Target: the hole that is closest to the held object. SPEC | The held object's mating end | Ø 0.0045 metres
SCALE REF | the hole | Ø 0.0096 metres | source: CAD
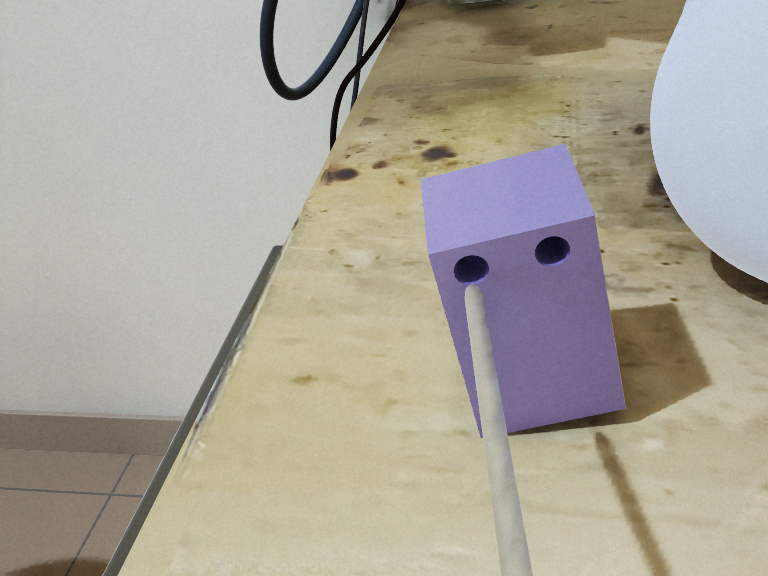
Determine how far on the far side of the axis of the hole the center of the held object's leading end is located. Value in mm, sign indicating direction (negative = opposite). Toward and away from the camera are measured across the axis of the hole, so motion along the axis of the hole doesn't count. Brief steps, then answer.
Leading end at [471, 286], hole at [471, 270]
Gap along the axis ≈ 14.5 mm
Pushed straight in, it lands at [466, 256]
Its miss has a component of 14.4 px toward the camera
Scale that way ≈ 3.1 px/mm
Offset = 14.4 / 3.1 = 4.6 mm
Answer: -4.6
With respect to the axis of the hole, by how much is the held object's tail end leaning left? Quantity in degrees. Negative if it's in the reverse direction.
0
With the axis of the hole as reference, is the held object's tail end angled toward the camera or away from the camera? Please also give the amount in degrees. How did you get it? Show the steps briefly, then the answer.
If it were straight, the held object would be seen about 34° from end-on
It's seen about 22° from end-on
Its tail end leans 34 - 22 = 12° toward the camera, so its leading end points away from the camera
Answer: toward, 12°
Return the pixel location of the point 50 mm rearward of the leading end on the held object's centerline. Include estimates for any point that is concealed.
[485, 375]
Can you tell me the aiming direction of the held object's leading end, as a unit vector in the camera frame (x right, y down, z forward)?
[0.03, -0.37, 0.93]
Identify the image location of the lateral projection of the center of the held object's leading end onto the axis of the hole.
[476, 300]
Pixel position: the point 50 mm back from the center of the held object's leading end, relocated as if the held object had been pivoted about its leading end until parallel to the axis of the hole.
[493, 416]
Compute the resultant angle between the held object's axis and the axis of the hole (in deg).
12°
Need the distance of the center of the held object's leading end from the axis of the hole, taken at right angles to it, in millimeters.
4.7 mm
